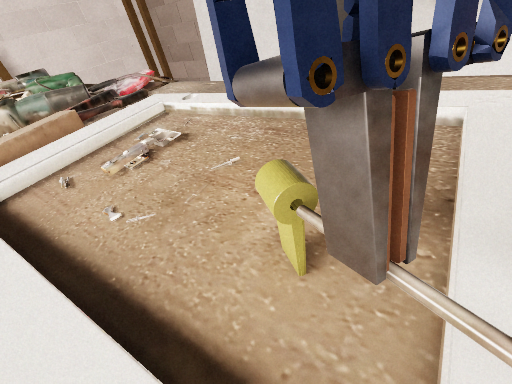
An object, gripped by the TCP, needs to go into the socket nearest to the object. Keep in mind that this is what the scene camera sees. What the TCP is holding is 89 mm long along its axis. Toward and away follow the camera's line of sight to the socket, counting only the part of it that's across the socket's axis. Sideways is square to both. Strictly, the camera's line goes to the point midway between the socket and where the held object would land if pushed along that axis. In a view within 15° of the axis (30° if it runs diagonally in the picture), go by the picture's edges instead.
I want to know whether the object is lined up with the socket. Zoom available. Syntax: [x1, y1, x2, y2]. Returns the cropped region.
[260, 140, 360, 240]
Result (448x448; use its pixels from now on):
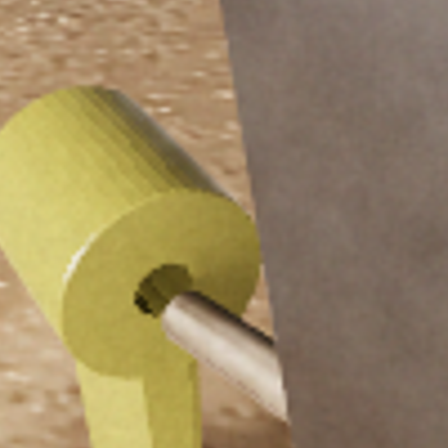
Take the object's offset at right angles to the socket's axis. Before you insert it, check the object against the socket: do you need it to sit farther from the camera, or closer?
Farther
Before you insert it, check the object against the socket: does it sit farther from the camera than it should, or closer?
Closer
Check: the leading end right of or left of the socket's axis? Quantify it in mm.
left, 0.1 mm
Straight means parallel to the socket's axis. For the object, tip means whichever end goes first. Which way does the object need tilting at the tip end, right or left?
Right
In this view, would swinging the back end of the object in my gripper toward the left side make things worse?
No
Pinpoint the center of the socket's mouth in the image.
[163, 290]
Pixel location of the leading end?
[182, 313]
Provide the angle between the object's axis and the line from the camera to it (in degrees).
48°
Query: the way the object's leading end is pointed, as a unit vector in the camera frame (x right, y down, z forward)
[-0.49, -0.37, 0.79]
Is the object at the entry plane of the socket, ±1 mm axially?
no
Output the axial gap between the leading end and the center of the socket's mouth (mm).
9.2 mm
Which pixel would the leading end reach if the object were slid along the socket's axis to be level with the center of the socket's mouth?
[143, 266]
